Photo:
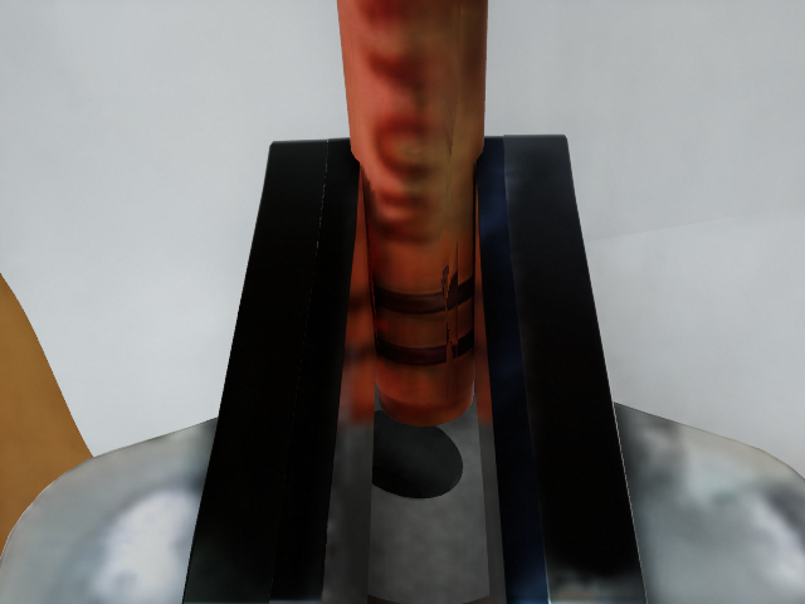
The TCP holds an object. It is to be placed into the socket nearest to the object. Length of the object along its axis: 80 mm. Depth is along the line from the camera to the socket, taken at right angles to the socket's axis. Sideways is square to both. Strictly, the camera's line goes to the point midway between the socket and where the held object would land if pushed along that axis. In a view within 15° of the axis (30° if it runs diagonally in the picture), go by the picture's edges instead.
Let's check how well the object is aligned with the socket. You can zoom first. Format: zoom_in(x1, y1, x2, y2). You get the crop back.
zoom_in(290, 100, 750, 560)
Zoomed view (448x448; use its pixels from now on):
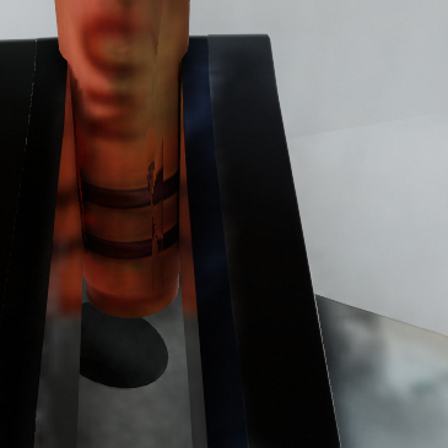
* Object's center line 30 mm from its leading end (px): (122, 45)
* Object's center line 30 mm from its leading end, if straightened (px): (257, 56)
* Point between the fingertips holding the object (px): (127, 124)
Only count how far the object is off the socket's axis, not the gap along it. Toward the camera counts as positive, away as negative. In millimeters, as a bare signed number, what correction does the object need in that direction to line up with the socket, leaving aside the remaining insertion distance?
2
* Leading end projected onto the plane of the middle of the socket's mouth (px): (112, 327)
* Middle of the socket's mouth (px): (110, 343)
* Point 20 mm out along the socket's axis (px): (180, 214)
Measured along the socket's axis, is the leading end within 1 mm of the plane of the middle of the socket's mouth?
No
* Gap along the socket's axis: 6 mm
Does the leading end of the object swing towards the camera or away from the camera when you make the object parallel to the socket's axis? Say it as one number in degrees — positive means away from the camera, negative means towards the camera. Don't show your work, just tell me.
-9
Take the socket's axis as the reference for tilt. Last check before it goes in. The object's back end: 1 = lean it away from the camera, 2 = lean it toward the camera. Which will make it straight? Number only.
1
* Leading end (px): (131, 291)
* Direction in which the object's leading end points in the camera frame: [0.04, 0.71, 0.70]
